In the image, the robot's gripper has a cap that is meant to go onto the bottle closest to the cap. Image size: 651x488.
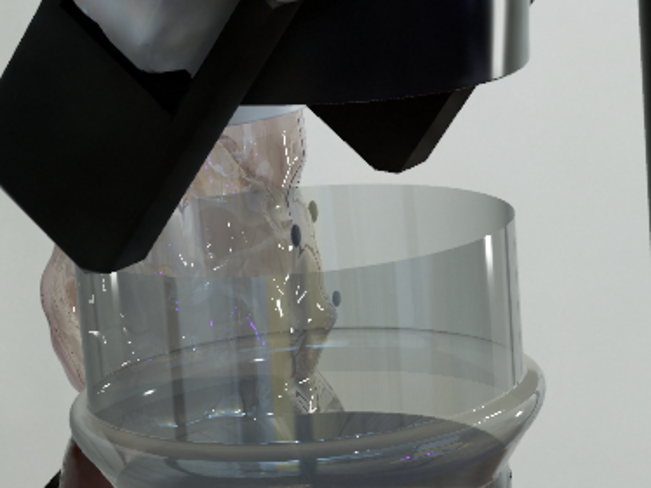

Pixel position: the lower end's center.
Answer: [287, 62]
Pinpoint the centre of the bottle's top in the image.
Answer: [304, 381]
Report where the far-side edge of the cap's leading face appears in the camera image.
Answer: [284, 25]
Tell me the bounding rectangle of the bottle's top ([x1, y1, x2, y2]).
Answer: [71, 323, 543, 450]
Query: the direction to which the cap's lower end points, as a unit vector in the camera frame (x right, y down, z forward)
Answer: [0.03, 0.97, 0.26]
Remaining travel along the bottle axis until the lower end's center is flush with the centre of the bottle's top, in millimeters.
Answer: 34.3 mm
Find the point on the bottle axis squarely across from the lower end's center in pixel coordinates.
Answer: [279, 69]
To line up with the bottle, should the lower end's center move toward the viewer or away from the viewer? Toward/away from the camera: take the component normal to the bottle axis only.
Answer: Toward
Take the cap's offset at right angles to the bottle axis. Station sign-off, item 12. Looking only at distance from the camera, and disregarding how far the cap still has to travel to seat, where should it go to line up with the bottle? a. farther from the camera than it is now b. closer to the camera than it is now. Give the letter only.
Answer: b
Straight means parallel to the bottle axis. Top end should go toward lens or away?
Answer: away
